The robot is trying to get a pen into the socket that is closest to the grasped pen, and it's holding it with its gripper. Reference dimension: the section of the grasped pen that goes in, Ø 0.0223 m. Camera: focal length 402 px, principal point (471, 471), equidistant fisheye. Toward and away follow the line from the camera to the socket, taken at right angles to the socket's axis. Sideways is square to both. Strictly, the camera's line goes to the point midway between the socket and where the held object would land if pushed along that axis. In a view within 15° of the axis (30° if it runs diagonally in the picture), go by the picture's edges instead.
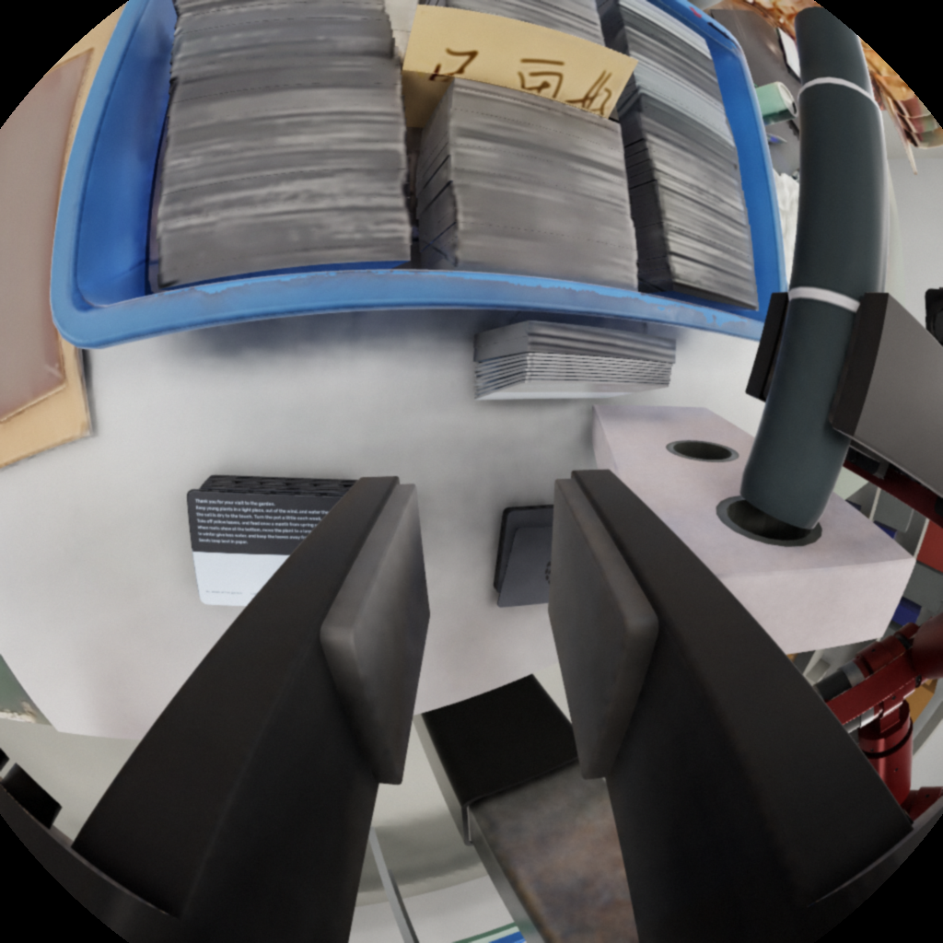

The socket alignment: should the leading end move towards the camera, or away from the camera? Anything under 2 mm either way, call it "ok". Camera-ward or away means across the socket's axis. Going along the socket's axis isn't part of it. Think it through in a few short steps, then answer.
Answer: Leading end at (777, 508), socket at (769, 517)
Gap along the axis ≈ 4.7 mm
Pushed straight in, it lands at (772, 526)
Its miss has a component of 7.6 px towards the camera
Scale that way ≈ 1.61 px/mm
Offset = 7.6 / 1.61 = 4.7 mm
Final answer: Away
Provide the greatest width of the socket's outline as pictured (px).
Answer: 87 px
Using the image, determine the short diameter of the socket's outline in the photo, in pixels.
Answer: 36 px
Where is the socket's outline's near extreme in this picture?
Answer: (764, 537)
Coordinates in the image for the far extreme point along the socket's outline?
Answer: (773, 501)
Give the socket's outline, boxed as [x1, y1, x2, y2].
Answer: [726, 499, 811, 540]
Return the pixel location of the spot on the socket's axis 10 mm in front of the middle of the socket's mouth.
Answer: (777, 479)
